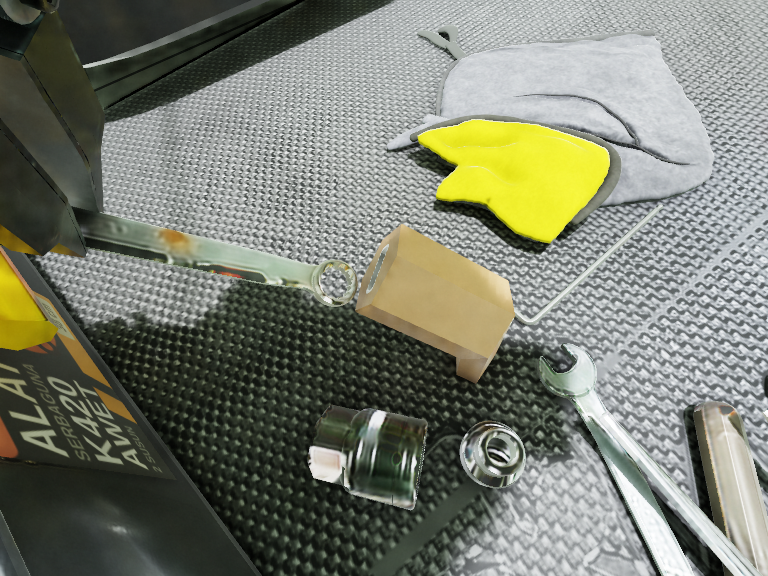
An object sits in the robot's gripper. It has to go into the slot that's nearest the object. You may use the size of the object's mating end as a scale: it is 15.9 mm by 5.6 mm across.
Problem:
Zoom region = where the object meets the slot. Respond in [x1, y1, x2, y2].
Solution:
[180, 170, 430, 420]
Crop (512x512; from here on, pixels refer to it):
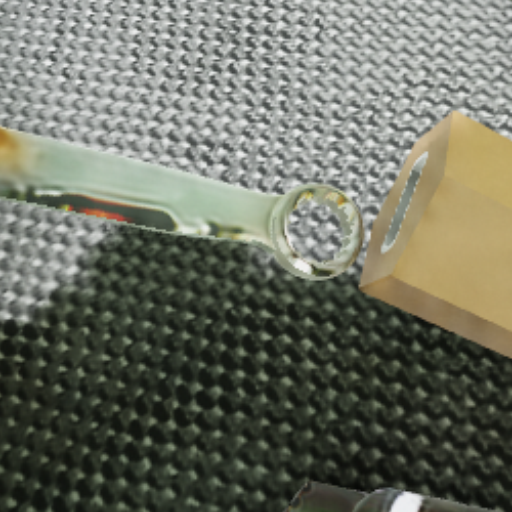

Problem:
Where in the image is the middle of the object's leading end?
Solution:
(360, 242)

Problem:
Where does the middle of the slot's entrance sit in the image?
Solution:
(404, 201)

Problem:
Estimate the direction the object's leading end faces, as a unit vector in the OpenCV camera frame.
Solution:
[0.88, 0.23, 0.42]

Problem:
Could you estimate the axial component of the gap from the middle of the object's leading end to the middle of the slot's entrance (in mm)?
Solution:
2.8 mm

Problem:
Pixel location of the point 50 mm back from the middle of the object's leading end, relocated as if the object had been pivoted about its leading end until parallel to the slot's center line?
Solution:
(66, 106)

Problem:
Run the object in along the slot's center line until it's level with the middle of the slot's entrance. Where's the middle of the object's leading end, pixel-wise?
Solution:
(375, 249)

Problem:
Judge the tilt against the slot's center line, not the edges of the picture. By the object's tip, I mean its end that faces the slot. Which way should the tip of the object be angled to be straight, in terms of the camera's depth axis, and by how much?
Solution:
Toward the camera, 10°

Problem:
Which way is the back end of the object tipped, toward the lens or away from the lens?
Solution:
Toward the lens

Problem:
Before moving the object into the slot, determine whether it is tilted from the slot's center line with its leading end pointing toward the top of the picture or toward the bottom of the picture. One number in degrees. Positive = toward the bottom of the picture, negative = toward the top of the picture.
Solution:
-10

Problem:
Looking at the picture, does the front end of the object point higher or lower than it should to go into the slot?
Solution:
higher

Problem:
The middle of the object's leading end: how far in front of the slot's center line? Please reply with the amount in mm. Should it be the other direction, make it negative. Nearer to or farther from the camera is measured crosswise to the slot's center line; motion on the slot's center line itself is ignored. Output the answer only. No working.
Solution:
-4.5

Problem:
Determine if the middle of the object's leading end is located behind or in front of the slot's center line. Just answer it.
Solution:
Behind
